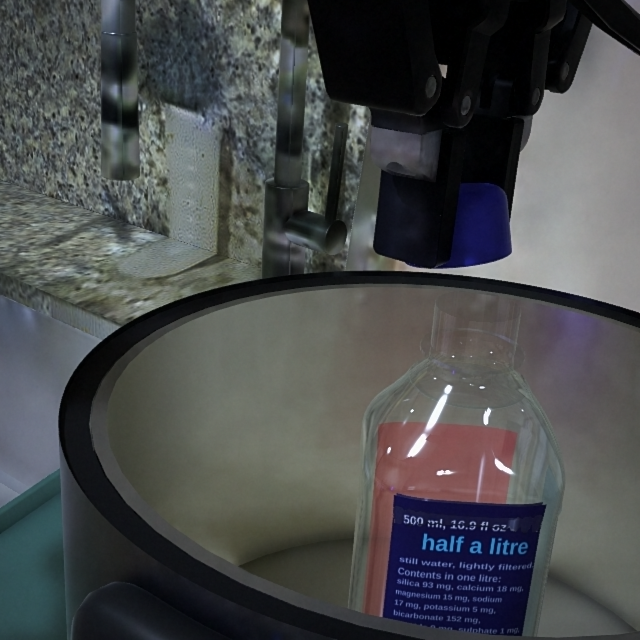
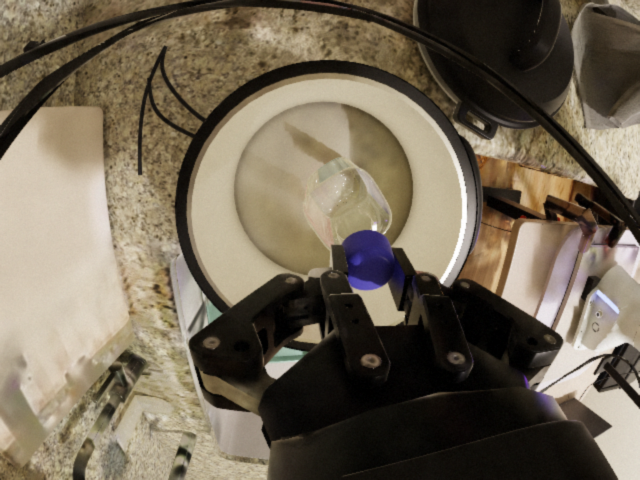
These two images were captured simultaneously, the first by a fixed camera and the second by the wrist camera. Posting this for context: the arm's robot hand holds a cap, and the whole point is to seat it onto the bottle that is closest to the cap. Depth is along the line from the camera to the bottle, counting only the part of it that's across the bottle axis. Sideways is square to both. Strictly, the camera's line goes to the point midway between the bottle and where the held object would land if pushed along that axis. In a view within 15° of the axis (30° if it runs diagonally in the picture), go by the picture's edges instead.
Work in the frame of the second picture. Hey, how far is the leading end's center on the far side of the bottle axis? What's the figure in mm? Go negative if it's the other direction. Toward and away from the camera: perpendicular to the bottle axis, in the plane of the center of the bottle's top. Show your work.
The second picture: leading end at [365, 251], bottle at [357, 233]
The first picture: leading end at [458, 257], bottle at [477, 306]
Let g be the gap along the axis, d the offset away from the second picture's camera, and s the offset to the right in the second picture
s ≈ 0.2 mm
In the second picture it looks 12.2 mm out along the axis: 0.36 g + 0.93 d = 12.2
In the first picture it looks 13.4 mm out along the axis: 0.94 g - 0.35 s = 13.4
Solving: g = 14.3 mm, d = 7.6 mm
Answer: 7.6

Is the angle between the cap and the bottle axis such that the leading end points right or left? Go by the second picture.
right

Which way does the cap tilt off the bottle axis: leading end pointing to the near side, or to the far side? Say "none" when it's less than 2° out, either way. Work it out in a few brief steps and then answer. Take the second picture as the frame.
Leading end at [365, 251]
20 mm back along its center line: [369, 273]
If it were straight, that would be at [371, 266]
The difference has a component of 6.6 px to the far side
At about 1.63 px/mm, that's 6.6 / 1.63 = 4.0 mm
Its back end leans asin(4.0 / 20) = 12° that way, so its leading end points to the near side
Answer: near side
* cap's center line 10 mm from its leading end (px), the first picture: [455, 223]
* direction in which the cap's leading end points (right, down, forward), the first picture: [0.12, 0.96, 0.23]
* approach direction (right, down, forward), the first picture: [-0.06, 0.92, 0.38]
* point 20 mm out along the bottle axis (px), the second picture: [361, 244]
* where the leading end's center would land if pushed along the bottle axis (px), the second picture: [361, 243]
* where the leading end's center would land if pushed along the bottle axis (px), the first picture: [452, 303]

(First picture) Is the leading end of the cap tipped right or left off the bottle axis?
right
